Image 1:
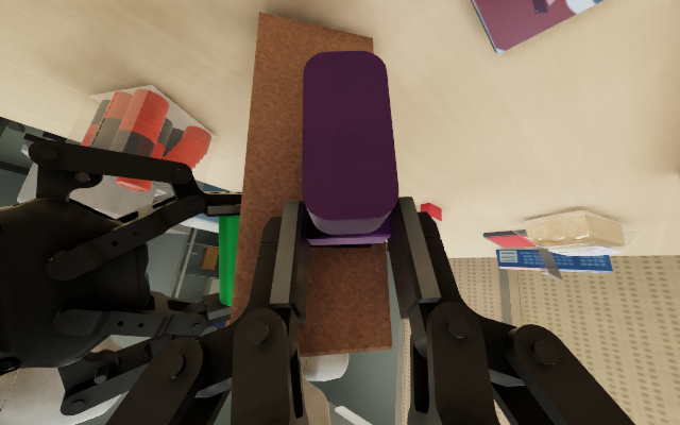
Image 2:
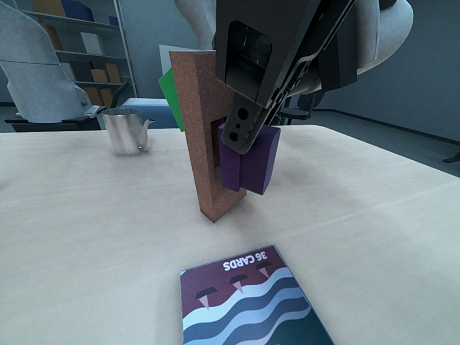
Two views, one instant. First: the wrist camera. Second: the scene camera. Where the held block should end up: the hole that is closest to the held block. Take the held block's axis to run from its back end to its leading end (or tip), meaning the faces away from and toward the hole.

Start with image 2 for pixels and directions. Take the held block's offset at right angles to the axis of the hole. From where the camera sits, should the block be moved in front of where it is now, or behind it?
behind
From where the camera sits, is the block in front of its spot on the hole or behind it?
in front
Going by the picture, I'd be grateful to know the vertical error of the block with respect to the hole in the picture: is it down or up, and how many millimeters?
Down, 1.4 mm
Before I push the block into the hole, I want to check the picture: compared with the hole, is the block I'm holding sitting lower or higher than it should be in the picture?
lower
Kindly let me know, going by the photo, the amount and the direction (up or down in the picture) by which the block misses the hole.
Down, 1.4 mm
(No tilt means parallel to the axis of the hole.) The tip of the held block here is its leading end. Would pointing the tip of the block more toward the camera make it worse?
Yes
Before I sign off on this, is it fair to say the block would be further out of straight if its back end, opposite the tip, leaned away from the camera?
Yes
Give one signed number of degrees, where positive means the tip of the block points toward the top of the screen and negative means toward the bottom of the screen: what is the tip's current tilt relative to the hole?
-9
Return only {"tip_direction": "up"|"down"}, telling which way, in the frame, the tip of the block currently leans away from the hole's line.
{"tip_direction": "down"}
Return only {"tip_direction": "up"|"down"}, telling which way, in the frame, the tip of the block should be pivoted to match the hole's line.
{"tip_direction": "up"}
